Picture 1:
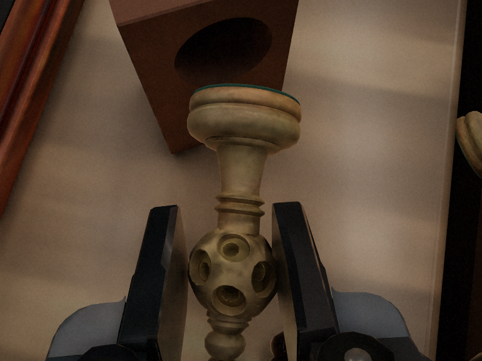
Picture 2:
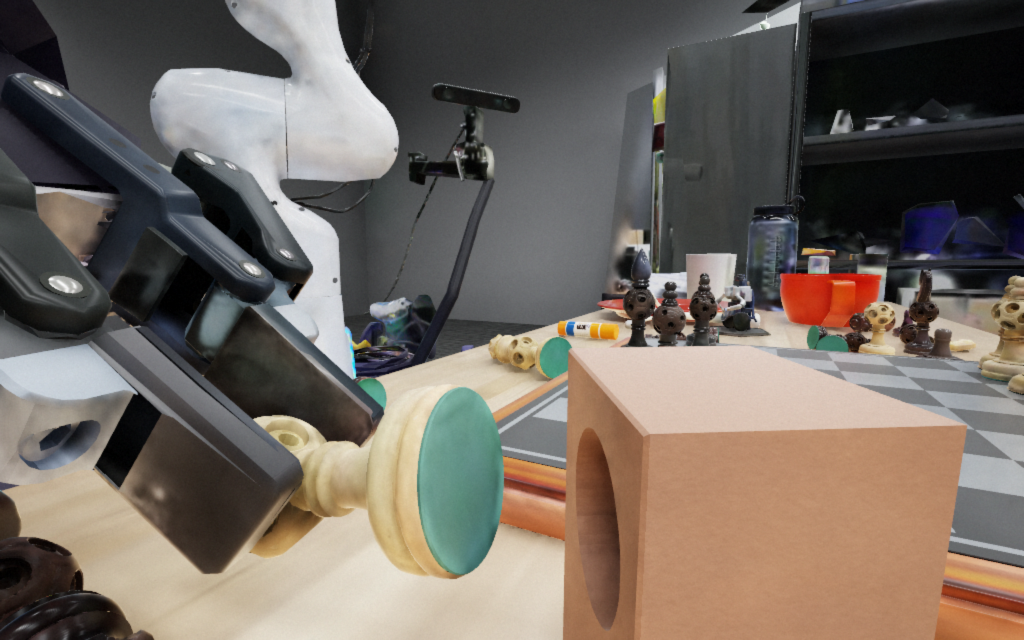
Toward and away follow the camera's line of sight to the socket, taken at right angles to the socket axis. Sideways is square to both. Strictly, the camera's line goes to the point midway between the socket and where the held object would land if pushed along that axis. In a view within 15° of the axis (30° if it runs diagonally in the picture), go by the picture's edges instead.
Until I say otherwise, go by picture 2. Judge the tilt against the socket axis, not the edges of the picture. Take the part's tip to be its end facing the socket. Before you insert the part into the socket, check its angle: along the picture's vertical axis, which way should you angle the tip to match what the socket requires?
Up
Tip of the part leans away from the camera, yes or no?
No
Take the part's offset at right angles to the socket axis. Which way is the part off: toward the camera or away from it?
Toward the camera, 3.7 mm.
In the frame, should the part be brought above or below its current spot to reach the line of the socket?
Below
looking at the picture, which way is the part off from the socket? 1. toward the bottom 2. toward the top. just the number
2
